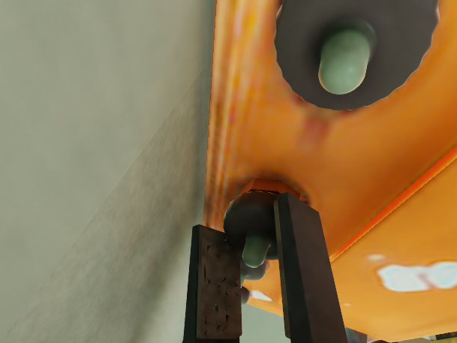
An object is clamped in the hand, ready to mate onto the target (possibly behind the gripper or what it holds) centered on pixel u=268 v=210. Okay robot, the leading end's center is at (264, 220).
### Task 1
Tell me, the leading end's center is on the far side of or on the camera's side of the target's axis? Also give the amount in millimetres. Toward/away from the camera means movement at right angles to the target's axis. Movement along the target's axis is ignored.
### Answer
0 mm
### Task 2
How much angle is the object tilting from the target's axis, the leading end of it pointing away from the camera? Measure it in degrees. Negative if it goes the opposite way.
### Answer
+11
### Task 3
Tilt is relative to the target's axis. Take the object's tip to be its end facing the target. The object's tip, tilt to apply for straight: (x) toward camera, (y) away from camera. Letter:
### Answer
x
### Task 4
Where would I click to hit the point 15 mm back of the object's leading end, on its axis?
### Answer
(257, 245)
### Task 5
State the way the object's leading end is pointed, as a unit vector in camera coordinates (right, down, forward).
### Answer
[0.27, -0.67, 0.69]
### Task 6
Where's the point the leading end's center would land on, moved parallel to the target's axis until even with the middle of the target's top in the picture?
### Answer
(268, 209)
